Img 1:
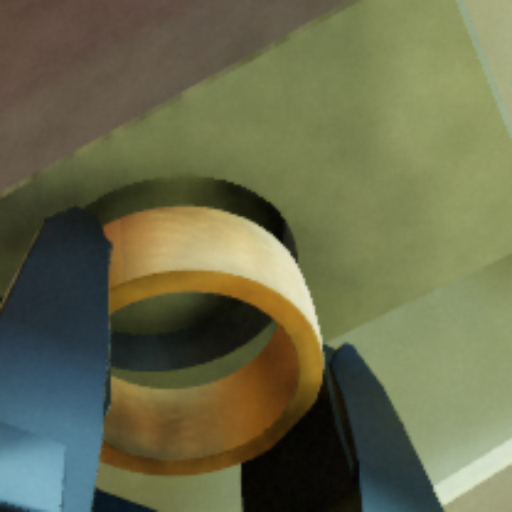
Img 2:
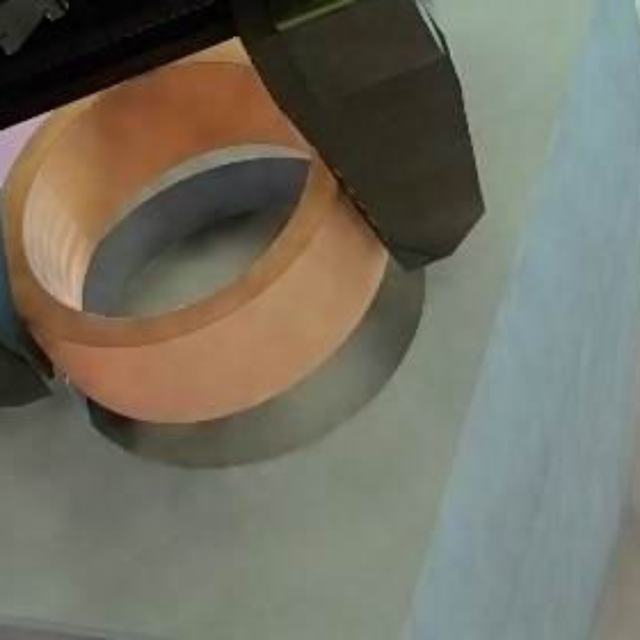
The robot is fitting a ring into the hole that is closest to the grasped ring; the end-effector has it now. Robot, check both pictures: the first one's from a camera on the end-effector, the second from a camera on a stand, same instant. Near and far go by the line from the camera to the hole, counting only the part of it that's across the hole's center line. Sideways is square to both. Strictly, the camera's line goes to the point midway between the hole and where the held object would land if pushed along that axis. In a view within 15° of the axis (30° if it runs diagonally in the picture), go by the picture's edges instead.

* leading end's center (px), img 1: [176, 312]
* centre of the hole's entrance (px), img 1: [170, 281]
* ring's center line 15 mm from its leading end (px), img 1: [183, 382]
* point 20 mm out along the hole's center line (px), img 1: [190, 375]
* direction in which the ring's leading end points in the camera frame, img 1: [-0.08, -0.55, 0.83]
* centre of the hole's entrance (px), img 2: [241, 306]
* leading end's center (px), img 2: [218, 265]
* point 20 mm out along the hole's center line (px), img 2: [188, 197]
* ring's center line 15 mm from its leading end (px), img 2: [164, 185]
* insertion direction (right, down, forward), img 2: [0.22, 0.61, 0.76]
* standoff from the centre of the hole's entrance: 7.5 mm
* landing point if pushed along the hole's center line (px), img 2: [237, 305]
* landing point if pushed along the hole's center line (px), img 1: [169, 279]
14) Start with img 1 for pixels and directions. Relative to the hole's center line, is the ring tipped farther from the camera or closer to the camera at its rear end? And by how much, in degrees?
closer, 4.5 degrees
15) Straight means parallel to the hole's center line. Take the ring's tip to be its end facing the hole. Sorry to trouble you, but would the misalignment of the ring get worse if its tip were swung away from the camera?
Yes
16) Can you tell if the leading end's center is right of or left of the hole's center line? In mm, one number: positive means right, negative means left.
-0.1
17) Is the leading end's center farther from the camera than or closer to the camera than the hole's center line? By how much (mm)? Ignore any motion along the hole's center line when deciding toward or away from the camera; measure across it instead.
closer, 0.5 mm
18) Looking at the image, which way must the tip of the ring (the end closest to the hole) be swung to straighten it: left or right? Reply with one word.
left
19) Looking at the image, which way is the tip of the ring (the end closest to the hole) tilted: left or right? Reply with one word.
right
